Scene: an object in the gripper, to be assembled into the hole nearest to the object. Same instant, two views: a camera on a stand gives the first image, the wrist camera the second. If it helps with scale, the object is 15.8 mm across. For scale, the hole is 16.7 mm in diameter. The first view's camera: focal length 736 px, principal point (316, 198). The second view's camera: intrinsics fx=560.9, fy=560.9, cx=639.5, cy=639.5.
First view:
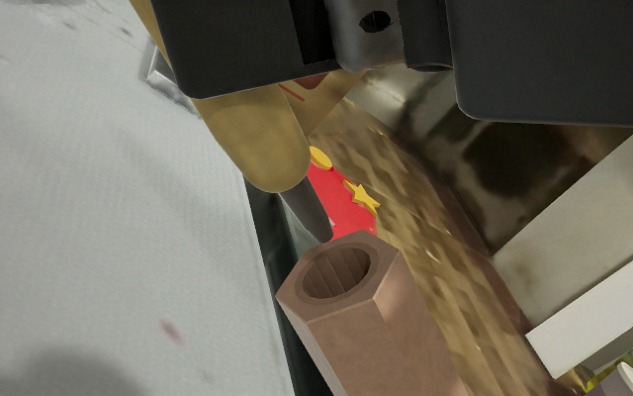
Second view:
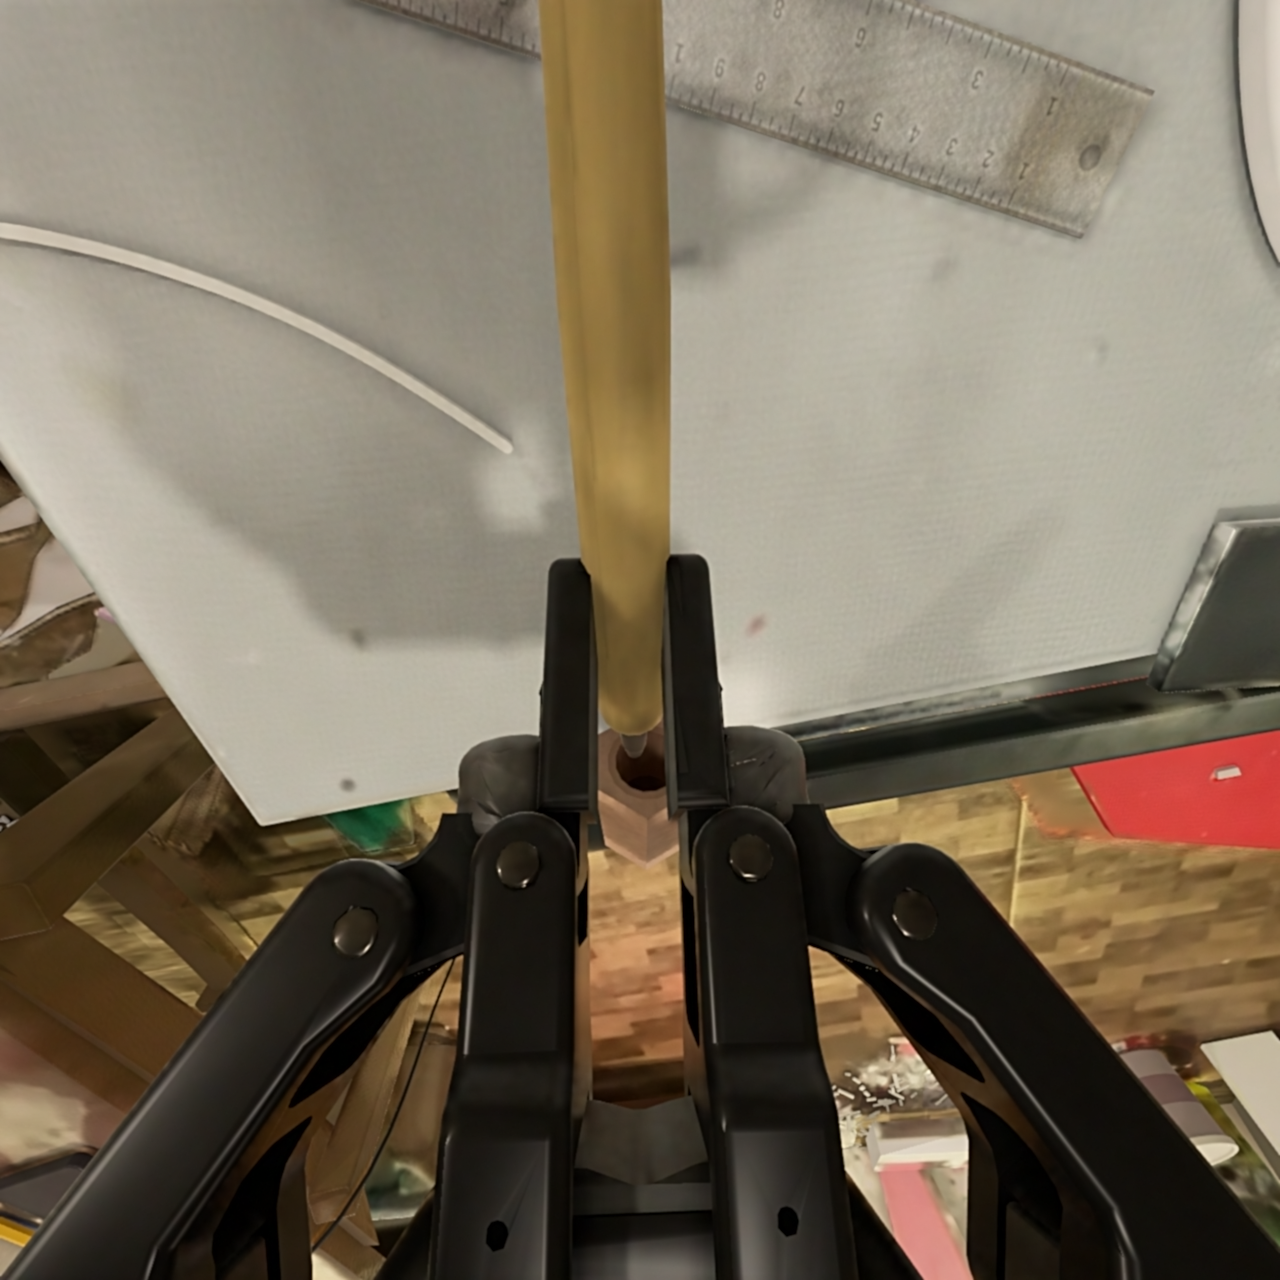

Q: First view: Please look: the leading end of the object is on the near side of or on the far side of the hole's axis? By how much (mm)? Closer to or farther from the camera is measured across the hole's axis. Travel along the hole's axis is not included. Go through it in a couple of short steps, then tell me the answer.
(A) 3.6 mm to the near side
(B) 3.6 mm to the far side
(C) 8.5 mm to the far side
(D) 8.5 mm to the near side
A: The first view: leading end at (326, 238), hole at (336, 272)
The second view: leading end at (634, 751), hole at (647, 760)
Let g be the gap along the axis, d the offset away from the first view's camera, and s the offset to the right in the first view
s ≈ 1.7 mm
In the first view it looks 7.4 mm out along the axis: 0.83 g + 0.56 d = 7.4
In the second view it looks -3.1 mm across the axis (right is positive): 0.97 d + 0.25 s = -3.1
Solving: g = 11.4 mm, d = -3.6 mm
=> A
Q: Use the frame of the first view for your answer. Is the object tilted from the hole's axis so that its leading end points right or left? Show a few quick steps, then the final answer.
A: Leading end at (326, 238)
30 mm back along its center line: (255, 126)
If it were straight, that would be at (265, 121)
The difference has a component of 11.1 px left
At about 5.14 px/mm, that's 11.1 / 5.14 = 2.2 mm
Its back end leans asin(2.2 / 30) = 4° that way, so its leading end points right
=> Right
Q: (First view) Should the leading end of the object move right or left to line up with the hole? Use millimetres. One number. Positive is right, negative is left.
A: -1.7
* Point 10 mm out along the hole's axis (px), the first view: (318, 239)
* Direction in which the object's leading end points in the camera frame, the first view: [0.47, 0.75, 0.47]
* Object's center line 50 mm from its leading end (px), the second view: (628, 614)
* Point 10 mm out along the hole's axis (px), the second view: (647, 744)
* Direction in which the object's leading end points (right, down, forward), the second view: [0.01, 0.63, 0.78]
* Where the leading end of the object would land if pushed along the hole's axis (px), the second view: (635, 769)
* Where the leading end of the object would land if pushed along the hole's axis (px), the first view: (347, 277)
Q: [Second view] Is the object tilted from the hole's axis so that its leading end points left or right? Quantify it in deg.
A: Right, 1°
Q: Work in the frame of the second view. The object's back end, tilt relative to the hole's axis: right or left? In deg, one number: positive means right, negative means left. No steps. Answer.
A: -1
